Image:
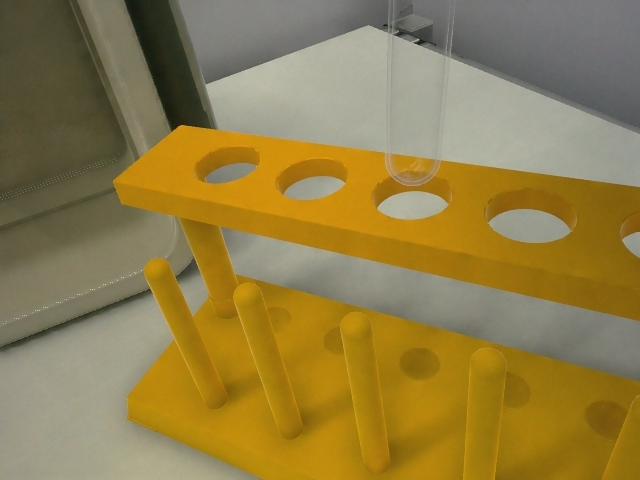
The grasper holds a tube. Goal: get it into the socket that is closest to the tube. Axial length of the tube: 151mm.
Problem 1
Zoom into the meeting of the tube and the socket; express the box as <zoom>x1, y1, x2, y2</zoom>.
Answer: <zoom>190, 0, 500, 310</zoom>
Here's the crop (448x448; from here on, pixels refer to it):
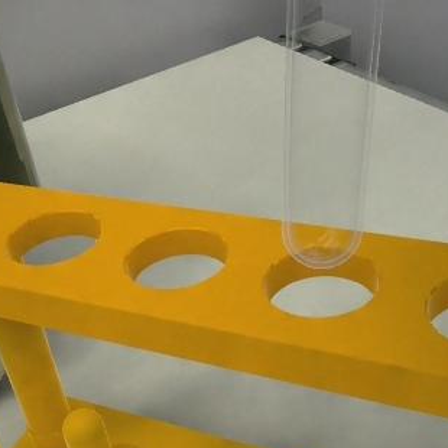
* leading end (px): (319, 263)
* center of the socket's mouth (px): (320, 280)
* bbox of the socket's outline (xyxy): [263, 248, 378, 315]
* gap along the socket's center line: 3.8 mm
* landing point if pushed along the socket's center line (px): (320, 279)
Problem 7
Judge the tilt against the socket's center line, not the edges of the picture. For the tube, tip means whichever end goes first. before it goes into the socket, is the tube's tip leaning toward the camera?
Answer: yes
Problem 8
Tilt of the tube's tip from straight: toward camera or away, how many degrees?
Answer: Toward, 5°
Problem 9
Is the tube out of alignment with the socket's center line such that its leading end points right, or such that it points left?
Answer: left
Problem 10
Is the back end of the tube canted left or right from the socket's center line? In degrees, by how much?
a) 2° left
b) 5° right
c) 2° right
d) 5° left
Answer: b
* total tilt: 7°
